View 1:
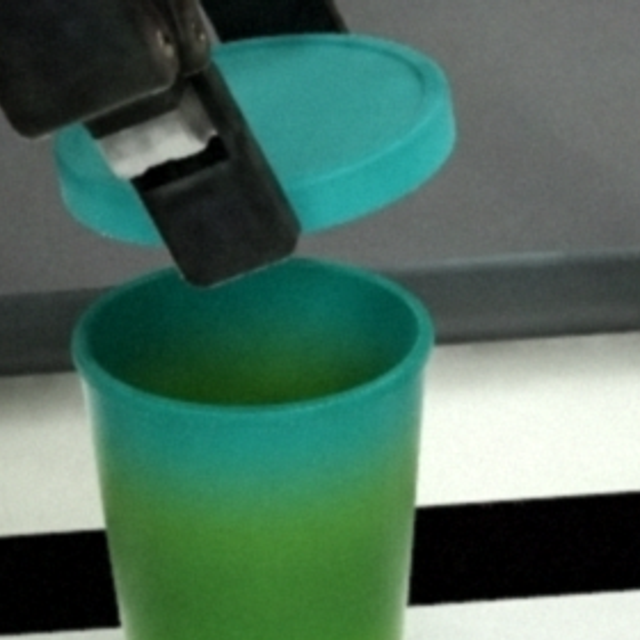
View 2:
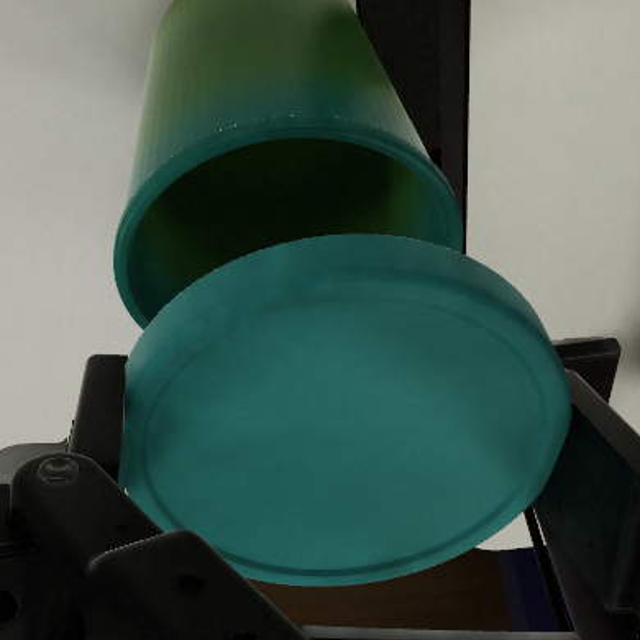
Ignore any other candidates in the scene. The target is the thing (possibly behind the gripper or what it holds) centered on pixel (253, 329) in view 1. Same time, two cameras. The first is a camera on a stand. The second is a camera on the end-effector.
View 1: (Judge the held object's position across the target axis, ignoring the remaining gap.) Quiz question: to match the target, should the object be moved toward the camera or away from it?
Toward it

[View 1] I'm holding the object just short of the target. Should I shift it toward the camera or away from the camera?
I should shift it toward the camera.

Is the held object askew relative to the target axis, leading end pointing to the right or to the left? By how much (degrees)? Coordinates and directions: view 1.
8 degrees right
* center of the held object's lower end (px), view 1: (259, 160)
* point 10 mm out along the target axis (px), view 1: (251, 280)
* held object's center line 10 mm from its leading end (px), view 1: (250, 110)
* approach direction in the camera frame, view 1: [-0.01, 0.89, 0.46]
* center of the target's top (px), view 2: (287, 268)
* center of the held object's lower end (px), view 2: (332, 409)
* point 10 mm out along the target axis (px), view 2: (293, 306)
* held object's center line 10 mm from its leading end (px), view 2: (341, 454)
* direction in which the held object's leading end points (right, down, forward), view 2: [0.00, -0.60, 0.80]
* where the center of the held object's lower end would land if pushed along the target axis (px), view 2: (309, 274)
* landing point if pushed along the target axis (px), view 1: (265, 319)

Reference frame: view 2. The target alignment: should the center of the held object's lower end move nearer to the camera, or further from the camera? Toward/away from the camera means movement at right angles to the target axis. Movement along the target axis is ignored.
nearer

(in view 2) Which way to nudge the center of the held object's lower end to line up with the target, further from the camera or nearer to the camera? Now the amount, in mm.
2.6 mm nearer
